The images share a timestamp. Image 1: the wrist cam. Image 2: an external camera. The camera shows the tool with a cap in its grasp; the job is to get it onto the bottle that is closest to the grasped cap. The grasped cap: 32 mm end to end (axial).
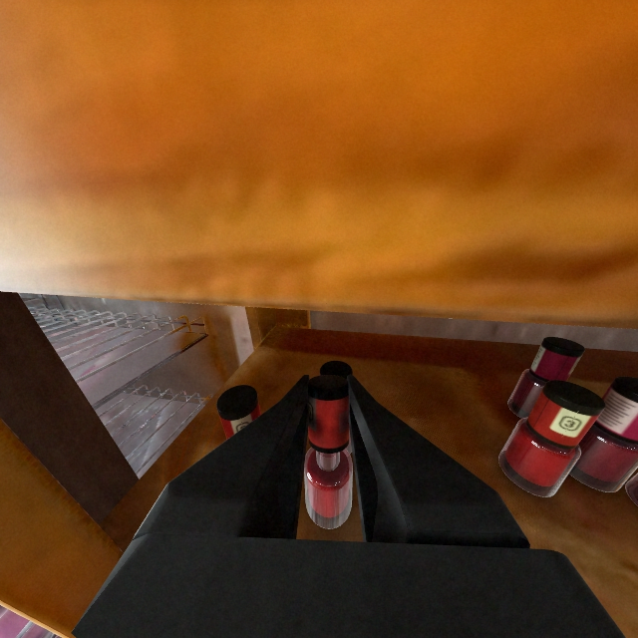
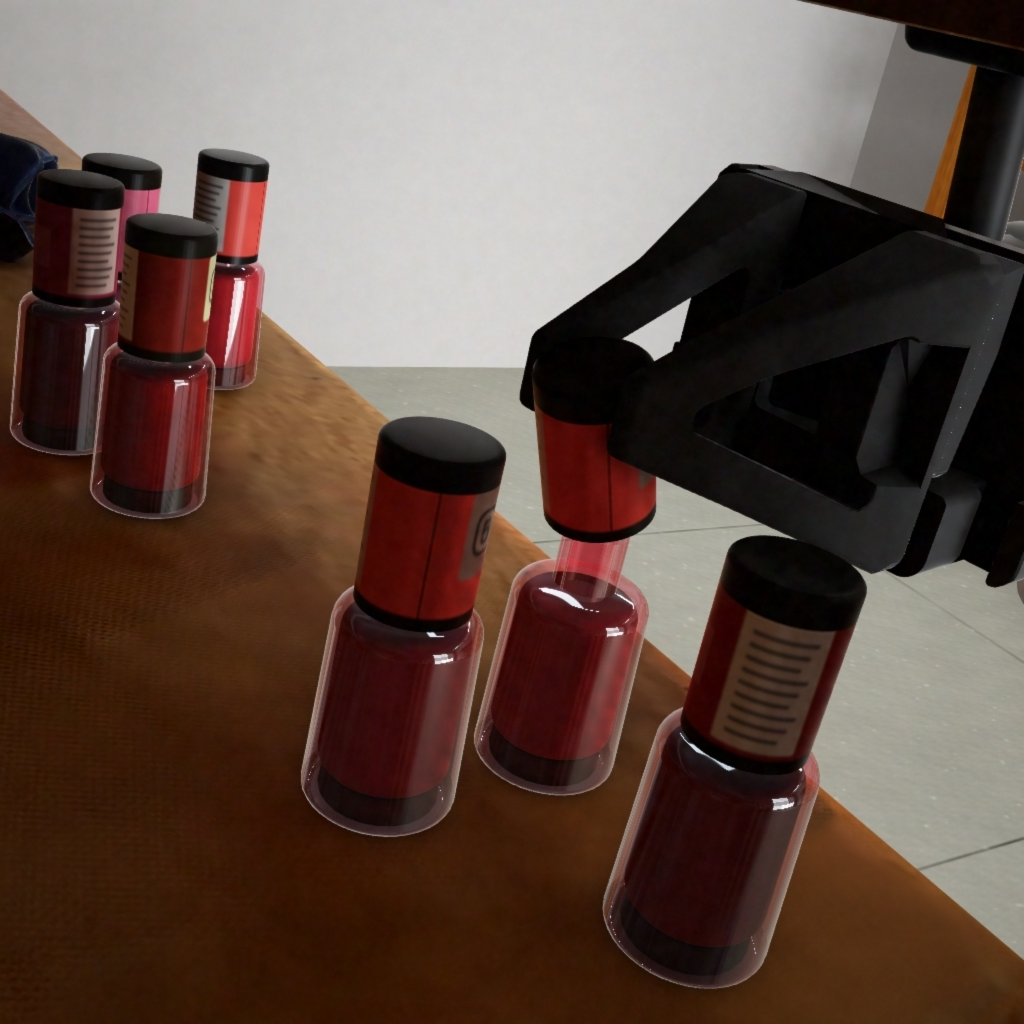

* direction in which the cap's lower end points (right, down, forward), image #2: [0.08, 0.79, 0.60]
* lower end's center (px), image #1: (328, 439)
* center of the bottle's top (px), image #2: (597, 529)
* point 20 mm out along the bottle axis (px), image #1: (327, 418)

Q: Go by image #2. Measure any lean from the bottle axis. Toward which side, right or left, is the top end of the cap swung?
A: left
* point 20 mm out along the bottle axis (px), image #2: (621, 434)
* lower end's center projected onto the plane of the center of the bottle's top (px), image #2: (594, 528)
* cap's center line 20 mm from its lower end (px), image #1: (328, 402)

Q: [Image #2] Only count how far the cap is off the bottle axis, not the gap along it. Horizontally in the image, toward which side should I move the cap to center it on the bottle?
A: The right.

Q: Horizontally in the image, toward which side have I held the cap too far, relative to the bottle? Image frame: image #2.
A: The left.
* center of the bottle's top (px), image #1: (327, 445)

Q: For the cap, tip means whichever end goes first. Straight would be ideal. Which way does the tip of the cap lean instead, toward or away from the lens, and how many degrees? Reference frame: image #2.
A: Away from the lens, 16°
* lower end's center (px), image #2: (599, 507)
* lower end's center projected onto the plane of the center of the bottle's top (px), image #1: (328, 444)
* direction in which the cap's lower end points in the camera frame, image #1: [0.01, 1.00, 0.06]
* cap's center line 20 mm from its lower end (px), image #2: (595, 420)

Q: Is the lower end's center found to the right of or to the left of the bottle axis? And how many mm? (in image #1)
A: right, 1 mm

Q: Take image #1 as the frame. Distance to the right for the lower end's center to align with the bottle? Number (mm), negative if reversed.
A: -1

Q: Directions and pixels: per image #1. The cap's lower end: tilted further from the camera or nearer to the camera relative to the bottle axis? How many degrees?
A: nearer, 21°

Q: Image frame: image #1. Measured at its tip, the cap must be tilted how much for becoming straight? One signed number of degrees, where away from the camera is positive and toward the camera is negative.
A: +21°
